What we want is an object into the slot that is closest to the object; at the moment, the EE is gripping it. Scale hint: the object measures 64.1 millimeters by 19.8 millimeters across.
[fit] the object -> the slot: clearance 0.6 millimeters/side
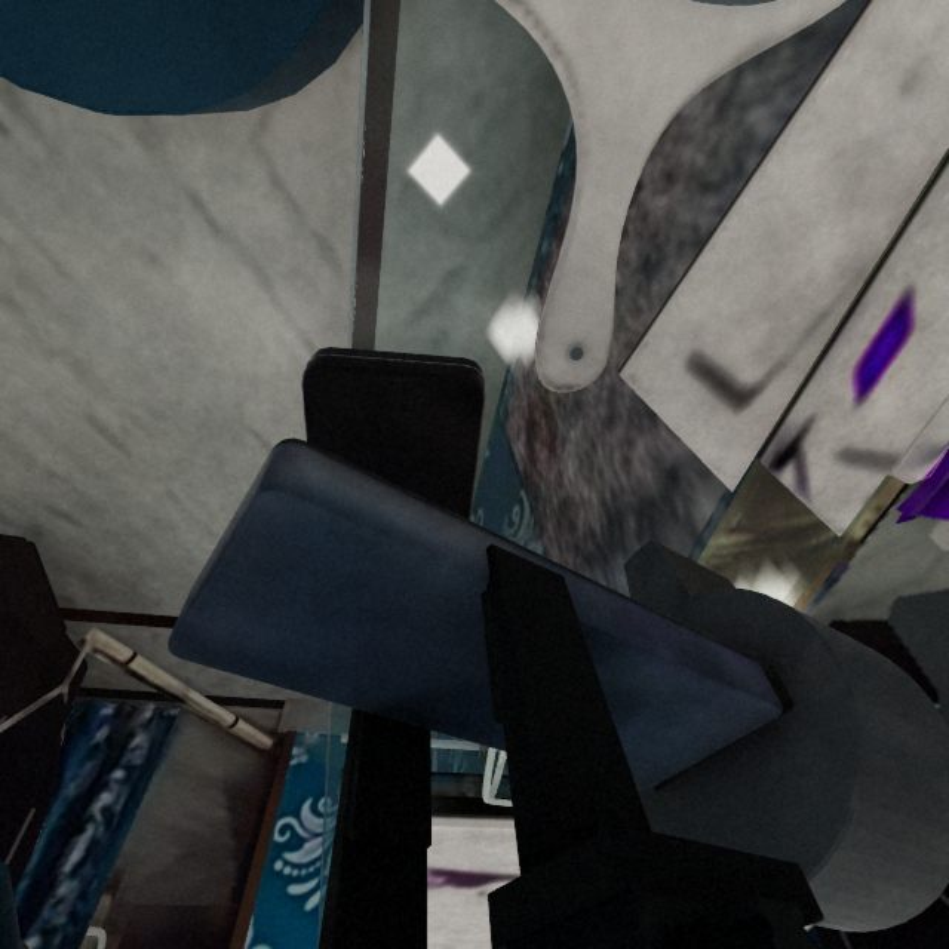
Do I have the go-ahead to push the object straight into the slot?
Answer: Not yet. Swing the object's tail end 4° to the far side, pivoting on its leading end. Shift the object 2.1 mm toward the top of the picture and 1.6 mm to the far side. Then push it straight in.
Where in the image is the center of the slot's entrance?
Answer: [707, 724]
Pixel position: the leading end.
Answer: [700, 728]
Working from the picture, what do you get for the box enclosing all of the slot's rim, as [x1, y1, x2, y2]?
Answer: [638, 650, 796, 793]
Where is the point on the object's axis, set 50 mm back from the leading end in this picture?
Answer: [599, 690]
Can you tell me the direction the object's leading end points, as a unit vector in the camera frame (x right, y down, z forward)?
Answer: [0.81, 0.43, 0.39]
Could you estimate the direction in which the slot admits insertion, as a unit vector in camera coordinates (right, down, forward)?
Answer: [0.84, 0.42, 0.34]
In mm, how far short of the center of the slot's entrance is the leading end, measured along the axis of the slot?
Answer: 4.7 mm
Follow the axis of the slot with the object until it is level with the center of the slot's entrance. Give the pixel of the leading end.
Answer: [710, 731]
